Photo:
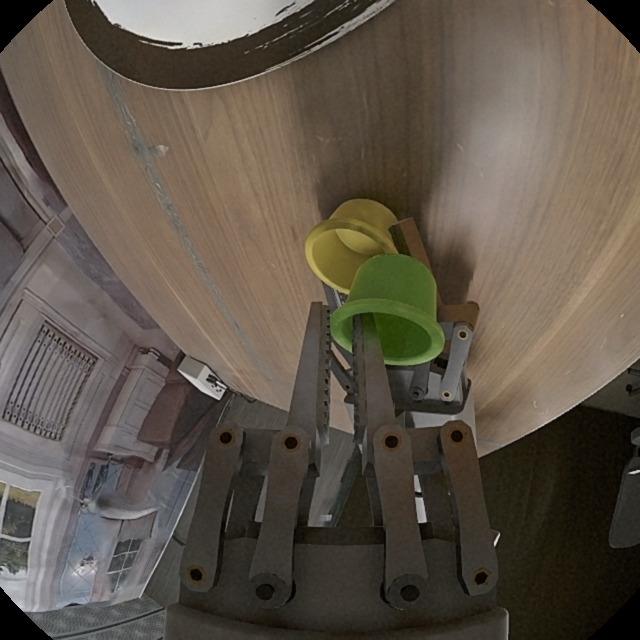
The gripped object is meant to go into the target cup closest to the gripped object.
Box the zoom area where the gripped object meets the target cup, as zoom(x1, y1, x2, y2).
zoom(190, 100, 530, 440)
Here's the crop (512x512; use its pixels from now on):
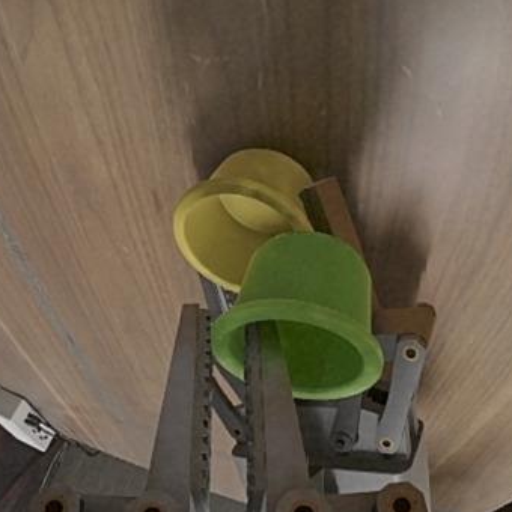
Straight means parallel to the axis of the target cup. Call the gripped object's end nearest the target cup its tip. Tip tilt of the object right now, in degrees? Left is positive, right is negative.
+5°
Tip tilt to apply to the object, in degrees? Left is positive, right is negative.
-5°
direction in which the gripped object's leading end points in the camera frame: [0.28, -0.83, 0.48]
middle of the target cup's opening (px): (240, 245)
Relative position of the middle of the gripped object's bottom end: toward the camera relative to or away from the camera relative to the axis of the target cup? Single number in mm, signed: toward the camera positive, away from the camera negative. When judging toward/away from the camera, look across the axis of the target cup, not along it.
10.7
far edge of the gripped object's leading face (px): (295, 300)
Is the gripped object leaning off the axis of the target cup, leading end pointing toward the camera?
yes
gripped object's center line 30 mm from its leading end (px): (296, 349)
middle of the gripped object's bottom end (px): (310, 270)
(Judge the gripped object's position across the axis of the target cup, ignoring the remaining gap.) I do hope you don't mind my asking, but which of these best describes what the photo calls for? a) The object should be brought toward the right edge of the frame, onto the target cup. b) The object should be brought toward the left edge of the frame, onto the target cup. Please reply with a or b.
b
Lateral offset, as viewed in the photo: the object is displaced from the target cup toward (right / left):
Right
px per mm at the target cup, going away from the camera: 1.9
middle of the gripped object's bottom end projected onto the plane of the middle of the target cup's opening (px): (316, 251)
